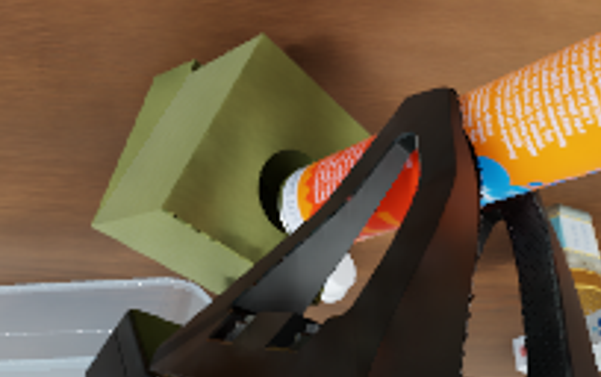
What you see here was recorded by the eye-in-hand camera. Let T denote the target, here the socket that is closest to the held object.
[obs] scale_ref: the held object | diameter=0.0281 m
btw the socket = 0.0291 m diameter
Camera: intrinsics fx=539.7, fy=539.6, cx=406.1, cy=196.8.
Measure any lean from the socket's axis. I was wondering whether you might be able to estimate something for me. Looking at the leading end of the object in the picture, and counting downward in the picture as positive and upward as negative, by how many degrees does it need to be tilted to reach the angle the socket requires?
-7.3°
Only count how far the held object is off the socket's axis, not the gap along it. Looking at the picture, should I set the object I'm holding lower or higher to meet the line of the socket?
higher
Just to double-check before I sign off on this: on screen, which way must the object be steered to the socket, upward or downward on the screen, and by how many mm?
Upward, 7 mm
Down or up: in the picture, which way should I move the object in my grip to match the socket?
up
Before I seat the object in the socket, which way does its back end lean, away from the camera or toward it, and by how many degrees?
Away from the camera, by 1.5 degrees.
